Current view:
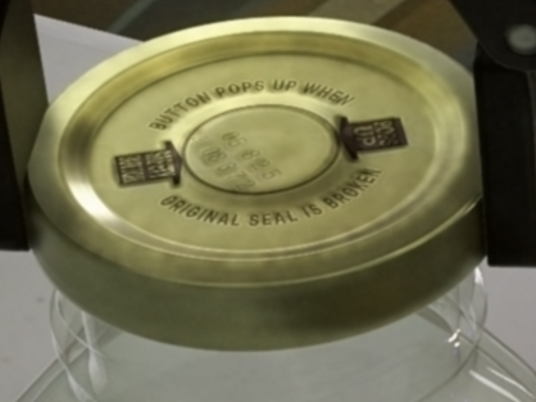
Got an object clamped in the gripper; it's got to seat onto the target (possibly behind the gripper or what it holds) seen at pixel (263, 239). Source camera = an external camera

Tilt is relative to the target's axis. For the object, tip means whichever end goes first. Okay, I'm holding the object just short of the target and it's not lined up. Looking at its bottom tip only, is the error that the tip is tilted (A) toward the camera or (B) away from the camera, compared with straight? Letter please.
B

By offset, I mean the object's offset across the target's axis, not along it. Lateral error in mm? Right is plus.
1 mm

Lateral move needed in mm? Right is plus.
-1 mm
